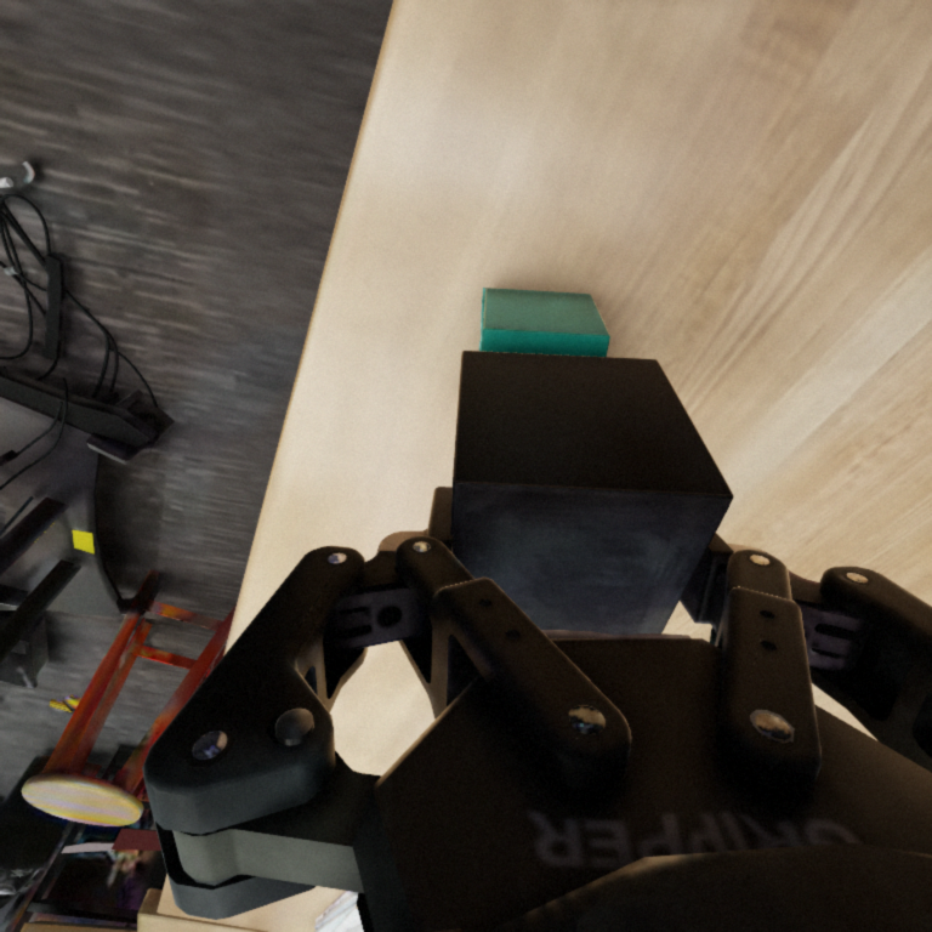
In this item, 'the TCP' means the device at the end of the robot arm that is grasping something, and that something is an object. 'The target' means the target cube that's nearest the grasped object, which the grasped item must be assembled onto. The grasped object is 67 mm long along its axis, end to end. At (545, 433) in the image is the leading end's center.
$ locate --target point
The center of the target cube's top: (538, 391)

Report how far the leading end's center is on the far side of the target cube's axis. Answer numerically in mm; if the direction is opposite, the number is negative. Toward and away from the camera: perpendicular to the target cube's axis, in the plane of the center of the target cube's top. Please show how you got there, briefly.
Leading end at (545, 433), target cube at (538, 391)
Gap along the axis ≈ 5.8 mm
Pushed straight on, it lands at (544, 425)
Its miss has a component of 34.5 px away from the camera
Scale that way ≈ 2.29 px/mm
Offset = 34.5 / 2.29 = 15.1 mm
Answer: +15.1
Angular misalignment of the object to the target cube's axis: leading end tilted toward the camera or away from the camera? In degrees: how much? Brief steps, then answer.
If it were straight, the object would be seen about 33° from end-on
It's seen about 37° from end-on
Its back end leans 37 - 33 = 4° away from the camera, so its leading end points toward the camera
Answer: 4° toward
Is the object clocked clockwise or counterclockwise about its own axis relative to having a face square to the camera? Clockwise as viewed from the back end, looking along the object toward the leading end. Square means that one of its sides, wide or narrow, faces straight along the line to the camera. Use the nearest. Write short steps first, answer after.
Across its leading end, its midline runs from (458, 429) to (632, 437)
Square to the camera, that would run from (460, 447) to (635, 418)
So it's rolled about 15° clockwise
Answer: clockwise
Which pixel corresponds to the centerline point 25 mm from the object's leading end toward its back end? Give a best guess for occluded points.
(552, 477)
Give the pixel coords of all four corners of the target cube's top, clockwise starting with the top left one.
(482, 327), (612, 335), (587, 446), (475, 438)
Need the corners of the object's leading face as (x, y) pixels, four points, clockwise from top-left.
(461, 348), (657, 358), (612, 500), (455, 493)
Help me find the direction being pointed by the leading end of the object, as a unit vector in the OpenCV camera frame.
[0.03, -0.64, 0.77]
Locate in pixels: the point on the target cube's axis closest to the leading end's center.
(539, 398)
